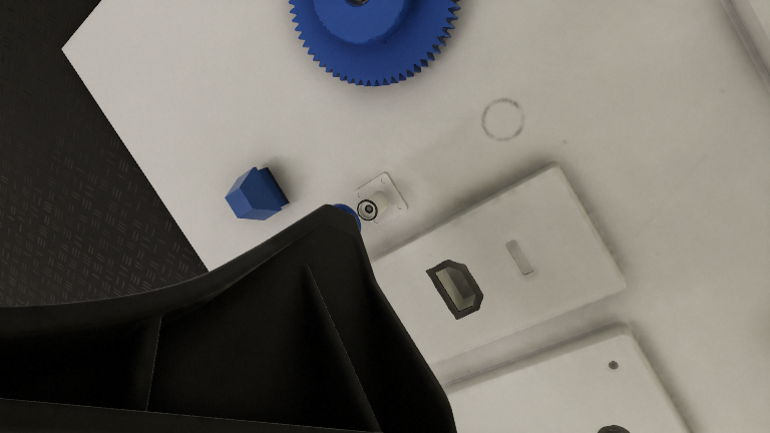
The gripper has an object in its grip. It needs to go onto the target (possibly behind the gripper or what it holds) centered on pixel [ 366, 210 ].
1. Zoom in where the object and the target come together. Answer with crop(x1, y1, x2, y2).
crop(310, 160, 420, 270)
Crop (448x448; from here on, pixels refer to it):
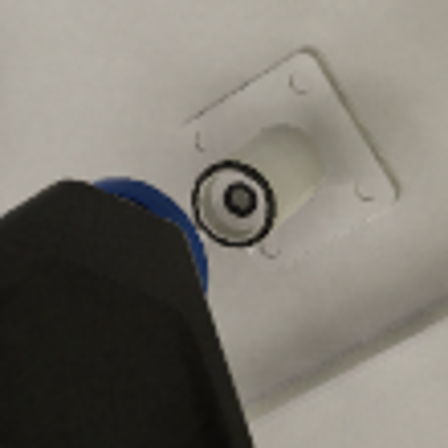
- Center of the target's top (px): (231, 206)
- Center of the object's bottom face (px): (132, 259)
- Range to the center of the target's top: 17.9 cm
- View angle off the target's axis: 27 degrees
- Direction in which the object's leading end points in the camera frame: [0.40, -0.31, 0.86]
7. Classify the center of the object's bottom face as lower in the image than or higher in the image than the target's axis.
Higher
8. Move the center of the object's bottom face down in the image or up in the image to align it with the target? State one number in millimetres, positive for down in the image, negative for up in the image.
1.2
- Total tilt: 5 degrees
